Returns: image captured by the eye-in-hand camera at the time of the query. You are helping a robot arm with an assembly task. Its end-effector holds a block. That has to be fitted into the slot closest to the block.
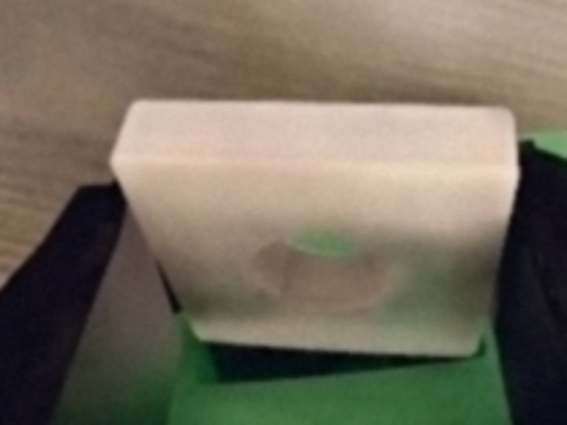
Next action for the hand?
Tilt the block's tail end 15.7° away from the camera, pivoting on its leading end. Roll it 10.4° counterclockwise, as seen from its tail end. Then push it straight in.
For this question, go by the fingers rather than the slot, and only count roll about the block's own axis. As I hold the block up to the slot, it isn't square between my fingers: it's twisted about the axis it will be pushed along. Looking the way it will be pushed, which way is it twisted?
Clockwise
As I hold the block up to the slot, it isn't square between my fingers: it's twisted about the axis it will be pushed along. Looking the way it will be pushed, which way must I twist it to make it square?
Counterclockwise
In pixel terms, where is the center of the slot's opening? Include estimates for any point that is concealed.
(338, 345)
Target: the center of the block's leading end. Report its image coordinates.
(336, 324)
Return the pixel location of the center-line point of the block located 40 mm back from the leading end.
(309, 157)
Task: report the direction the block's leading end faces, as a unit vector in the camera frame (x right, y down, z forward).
[0.11, 0.66, 0.74]
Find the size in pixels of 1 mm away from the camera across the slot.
4.8
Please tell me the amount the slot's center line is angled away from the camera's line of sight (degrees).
40.8°
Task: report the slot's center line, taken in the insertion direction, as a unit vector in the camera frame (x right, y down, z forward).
[0.11, 0.84, 0.53]
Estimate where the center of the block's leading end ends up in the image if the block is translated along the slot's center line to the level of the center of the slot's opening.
(338, 343)
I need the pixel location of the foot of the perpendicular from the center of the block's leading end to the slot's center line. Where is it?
(336, 326)
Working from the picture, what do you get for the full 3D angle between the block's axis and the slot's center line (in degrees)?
15.8°
